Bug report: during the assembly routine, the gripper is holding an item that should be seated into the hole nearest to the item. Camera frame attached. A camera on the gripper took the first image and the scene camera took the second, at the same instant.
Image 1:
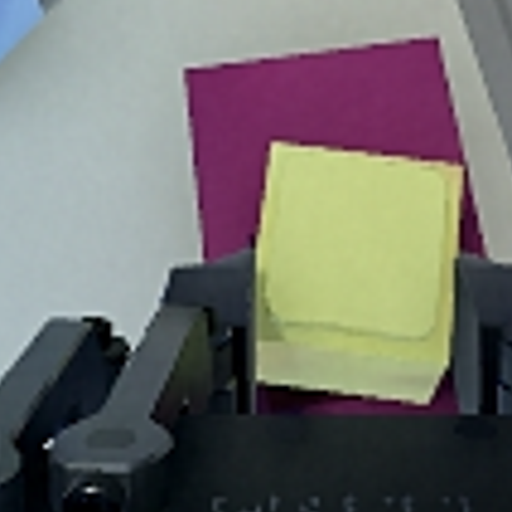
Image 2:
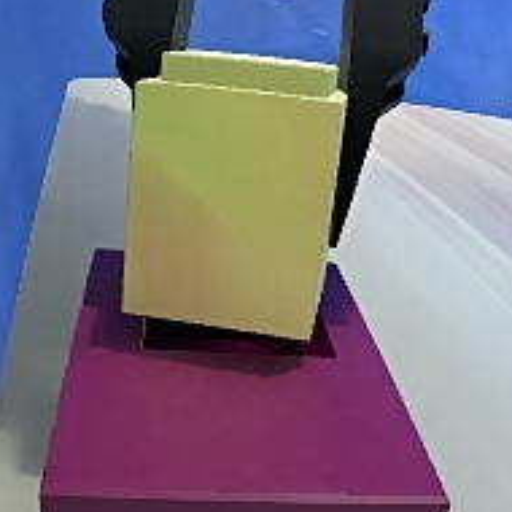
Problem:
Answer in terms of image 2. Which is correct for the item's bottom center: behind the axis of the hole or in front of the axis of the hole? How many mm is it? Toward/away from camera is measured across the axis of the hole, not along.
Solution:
in front, 0.1 mm
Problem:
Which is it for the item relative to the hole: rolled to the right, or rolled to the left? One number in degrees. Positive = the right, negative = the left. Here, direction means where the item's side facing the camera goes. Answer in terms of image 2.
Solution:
-15
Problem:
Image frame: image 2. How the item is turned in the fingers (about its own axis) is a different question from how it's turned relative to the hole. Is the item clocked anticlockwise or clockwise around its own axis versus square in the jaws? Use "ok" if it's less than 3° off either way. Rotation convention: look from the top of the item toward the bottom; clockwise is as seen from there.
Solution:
clockwise
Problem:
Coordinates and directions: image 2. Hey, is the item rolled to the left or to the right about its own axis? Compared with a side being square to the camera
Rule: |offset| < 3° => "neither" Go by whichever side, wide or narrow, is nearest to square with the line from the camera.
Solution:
left
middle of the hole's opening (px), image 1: (345, 308)
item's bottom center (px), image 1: (349, 303)
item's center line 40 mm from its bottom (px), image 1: (357, 245)
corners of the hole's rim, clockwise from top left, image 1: (247, 236), (415, 212), (449, 385), (269, 412)
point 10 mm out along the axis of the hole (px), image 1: (346, 291)
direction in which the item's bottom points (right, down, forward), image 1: [0.01, 0.46, 0.89]
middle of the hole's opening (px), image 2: (233, 310)
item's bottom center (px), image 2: (231, 296)
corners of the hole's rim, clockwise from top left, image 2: (147, 270), (307, 280), (337, 358), (141, 348)
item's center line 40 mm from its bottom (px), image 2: (254, 75)
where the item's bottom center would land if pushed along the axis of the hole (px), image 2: (229, 310)
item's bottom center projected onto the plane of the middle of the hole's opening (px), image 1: (348, 307)
